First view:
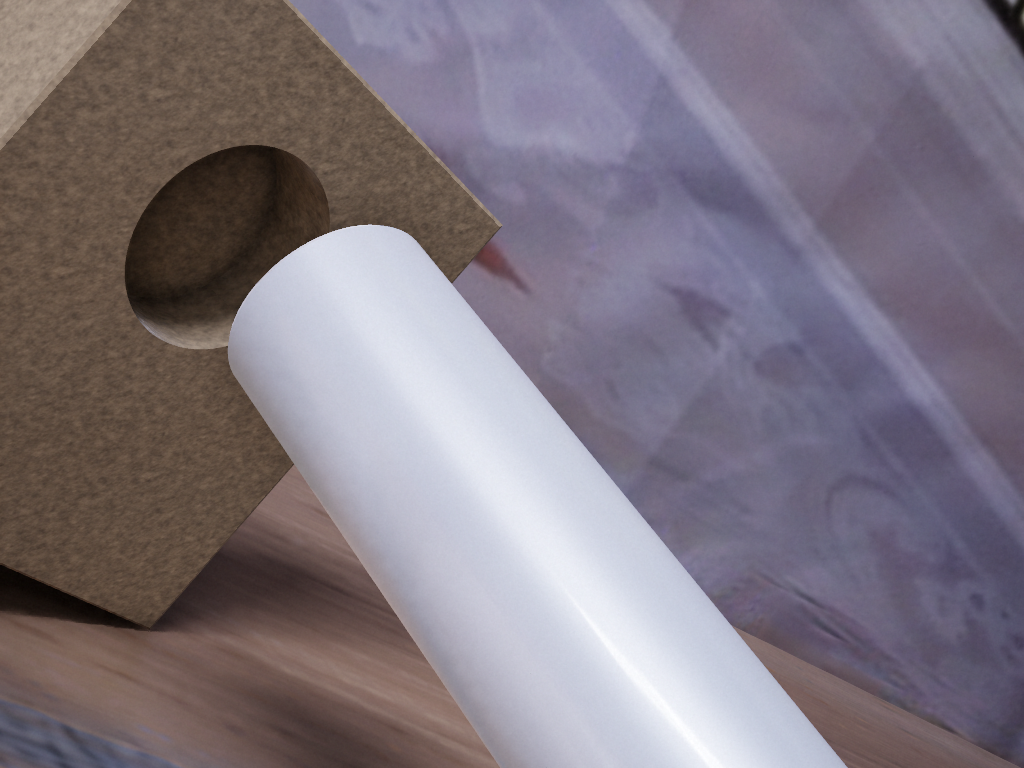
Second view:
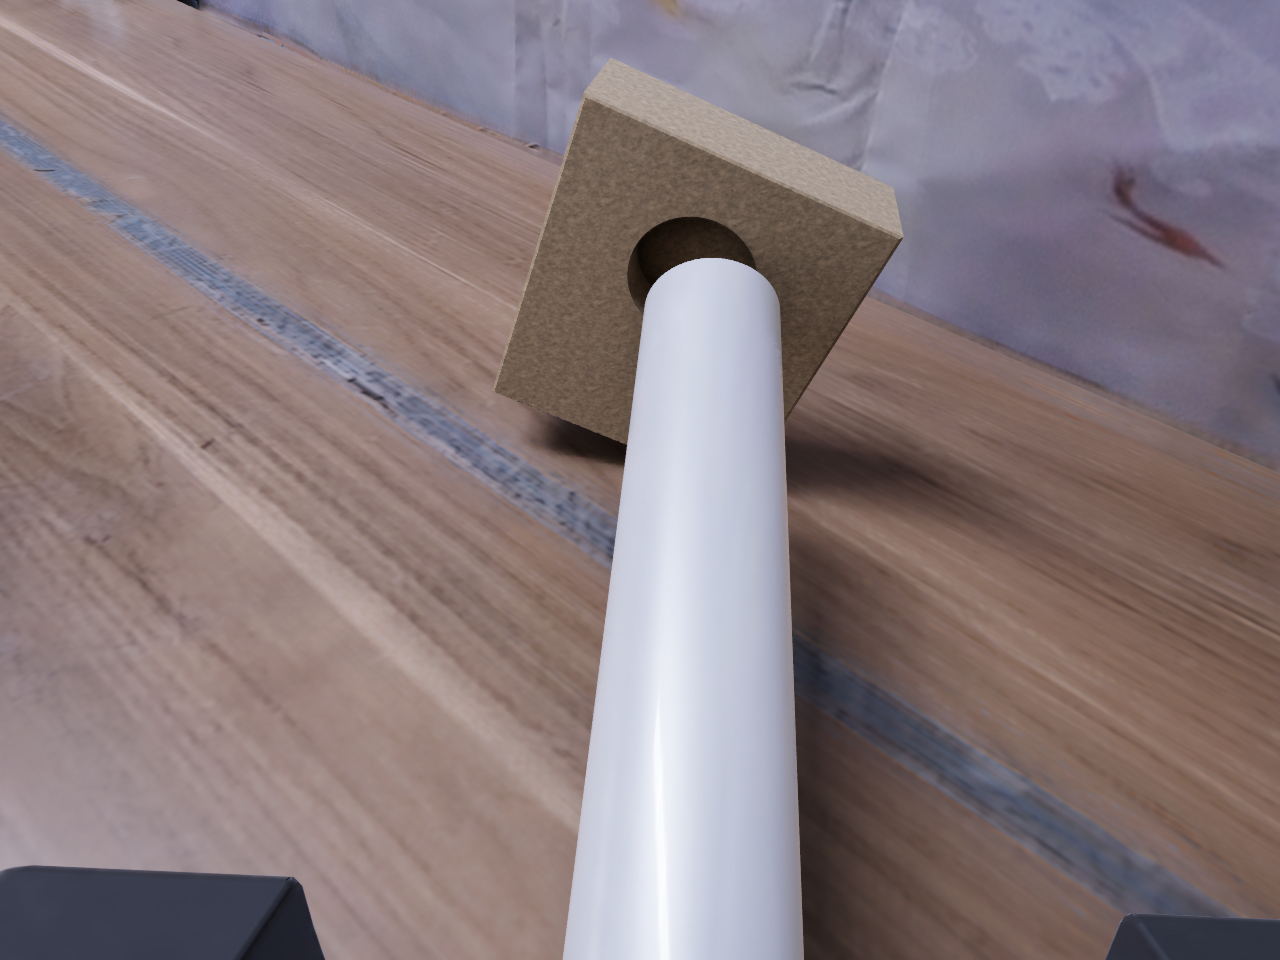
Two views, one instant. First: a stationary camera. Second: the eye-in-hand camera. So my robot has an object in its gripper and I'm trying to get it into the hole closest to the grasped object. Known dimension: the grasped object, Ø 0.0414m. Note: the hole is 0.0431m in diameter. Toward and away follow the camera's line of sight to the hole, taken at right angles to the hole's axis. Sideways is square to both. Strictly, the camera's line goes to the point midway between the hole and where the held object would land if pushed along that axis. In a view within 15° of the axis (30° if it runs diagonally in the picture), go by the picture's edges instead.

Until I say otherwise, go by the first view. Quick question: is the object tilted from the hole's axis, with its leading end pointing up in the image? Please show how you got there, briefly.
Leading end at (325, 307)
50 mm back along its center line: (470, 502)
If it were straight, that would be at (484, 455)
The difference has a component of 43.6 px down in the image
At about 6.04 px/mm, that's 43.6 / 6.04 = 7.2 mm
Its tail end leans asin(7.2 / 50) = 8° that way, so its leading end points up in the image
So: yes

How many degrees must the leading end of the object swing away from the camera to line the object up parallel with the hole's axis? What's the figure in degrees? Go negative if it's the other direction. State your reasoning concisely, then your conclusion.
If it were straight, the object would be seen about 45° from end-on
It's seen about 54° from end-on
Its tail end leans 54 - 45 = 9° farther from the camera, so its leading end points closer to the camera
So: 9

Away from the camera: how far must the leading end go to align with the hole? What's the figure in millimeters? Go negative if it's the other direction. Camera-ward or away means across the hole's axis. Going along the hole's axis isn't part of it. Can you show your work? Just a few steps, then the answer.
The first view: leading end at (325, 307), hole at (231, 250)
The second view: leading end at (711, 311), hole at (691, 280)
Let g be the gap along the axis, d the offset away from the first view's camera, and s the offset downward in the first view
s ≈ -4.2 mm
In the first view it looks 19.5 mm out along the axis: 0.66 g + 0.75 d + 0.01 s = 19.5
In the second view it looks 8.3 mm across the axis (right is positive): 0.97 d - 0.24 s = 8.3
Solving: g = 21.1 mm, d = 7.5 mm
So: -7.5

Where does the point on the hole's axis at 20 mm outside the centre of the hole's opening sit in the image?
(284, 301)

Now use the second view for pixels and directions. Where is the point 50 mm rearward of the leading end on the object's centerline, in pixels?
(706, 431)

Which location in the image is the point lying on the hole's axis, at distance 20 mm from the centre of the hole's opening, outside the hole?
(684, 309)

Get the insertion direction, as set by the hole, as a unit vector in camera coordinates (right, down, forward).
[0.16, -0.64, 0.75]

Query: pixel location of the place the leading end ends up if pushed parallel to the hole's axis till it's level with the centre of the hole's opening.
(717, 280)

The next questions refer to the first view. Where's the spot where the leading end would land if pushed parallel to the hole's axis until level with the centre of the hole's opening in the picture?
(268, 254)

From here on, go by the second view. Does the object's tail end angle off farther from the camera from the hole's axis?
yes

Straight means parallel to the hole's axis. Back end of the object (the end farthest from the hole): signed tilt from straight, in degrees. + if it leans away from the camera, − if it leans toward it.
10°
